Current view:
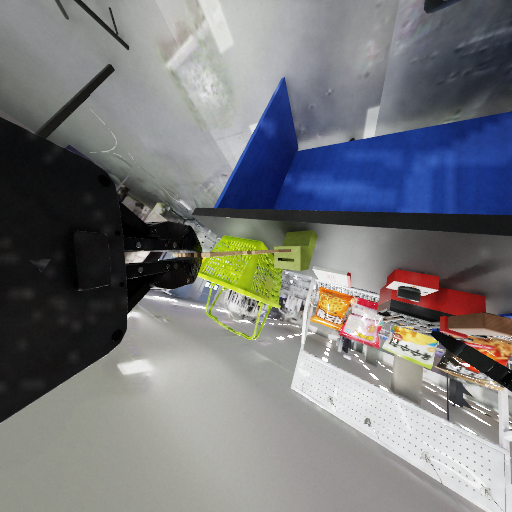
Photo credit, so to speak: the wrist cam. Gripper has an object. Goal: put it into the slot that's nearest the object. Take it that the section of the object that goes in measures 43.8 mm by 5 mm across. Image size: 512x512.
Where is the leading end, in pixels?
(277, 250)

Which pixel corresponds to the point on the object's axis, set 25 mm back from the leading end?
(270, 250)

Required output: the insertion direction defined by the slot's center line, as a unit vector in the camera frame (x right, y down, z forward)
[0.76, -0.06, 0.65]

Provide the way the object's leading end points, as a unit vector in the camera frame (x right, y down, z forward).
[0.73, -0.05, 0.68]

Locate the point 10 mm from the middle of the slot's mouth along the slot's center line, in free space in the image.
(282, 260)

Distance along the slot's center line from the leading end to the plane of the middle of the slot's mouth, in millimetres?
Hard to tell at this size: probably 8 to 43 mm. A closer look would help.

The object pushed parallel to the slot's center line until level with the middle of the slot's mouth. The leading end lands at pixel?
(281, 250)

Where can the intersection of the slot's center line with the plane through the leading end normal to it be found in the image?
(281, 260)

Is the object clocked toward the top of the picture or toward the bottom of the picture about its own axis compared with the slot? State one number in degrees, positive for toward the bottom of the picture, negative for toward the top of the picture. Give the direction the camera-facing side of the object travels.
-2

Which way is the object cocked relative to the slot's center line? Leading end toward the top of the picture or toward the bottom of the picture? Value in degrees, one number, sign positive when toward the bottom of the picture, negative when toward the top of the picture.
0

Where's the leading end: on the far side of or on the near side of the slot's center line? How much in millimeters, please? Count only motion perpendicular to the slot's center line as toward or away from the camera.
Unclear from this view: somewhere between 4 mm to the far side and 16 mm to the far side. I'd look again from closer, or from another side.

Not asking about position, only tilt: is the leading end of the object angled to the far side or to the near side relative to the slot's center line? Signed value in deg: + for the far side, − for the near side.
2

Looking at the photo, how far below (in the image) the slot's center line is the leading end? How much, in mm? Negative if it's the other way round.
-21
